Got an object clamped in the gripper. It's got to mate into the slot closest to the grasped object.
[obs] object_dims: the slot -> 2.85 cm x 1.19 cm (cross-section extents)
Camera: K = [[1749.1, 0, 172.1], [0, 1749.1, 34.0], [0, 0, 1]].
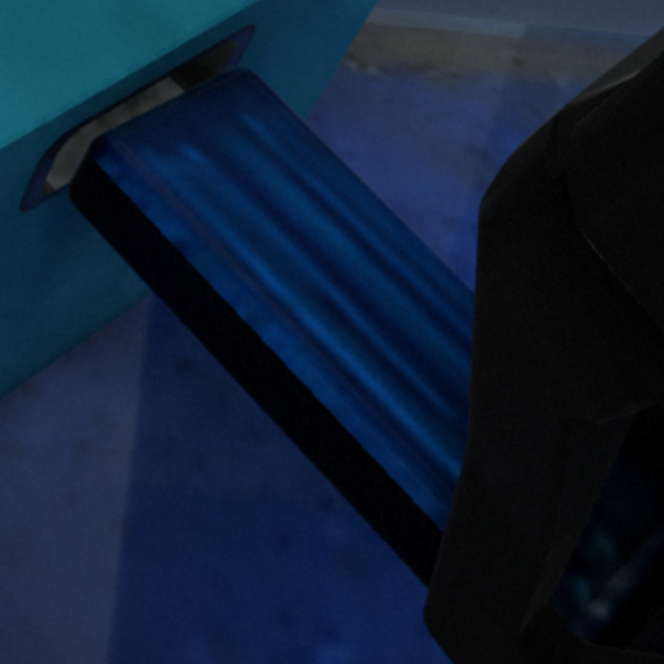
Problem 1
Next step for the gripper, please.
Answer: Turn the object 6.9° counterclockwise, as seen from its rear end. Then slide it straight in.
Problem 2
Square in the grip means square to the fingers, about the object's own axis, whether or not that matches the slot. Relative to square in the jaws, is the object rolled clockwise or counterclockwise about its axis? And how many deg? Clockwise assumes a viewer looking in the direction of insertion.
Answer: 9.9° clockwise
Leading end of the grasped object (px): (152, 121)
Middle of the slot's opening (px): (142, 115)
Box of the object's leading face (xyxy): [53, 53, 244, 193]
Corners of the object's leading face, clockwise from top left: (87, 132), (244, 53), (208, 111), (53, 193)
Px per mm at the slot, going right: 9.0
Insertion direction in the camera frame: [-0.67, -0.67, 0.31]
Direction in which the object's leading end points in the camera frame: [-0.67, -0.67, 0.32]
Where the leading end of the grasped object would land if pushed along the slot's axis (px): (144, 113)
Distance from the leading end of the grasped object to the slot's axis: 0 mm
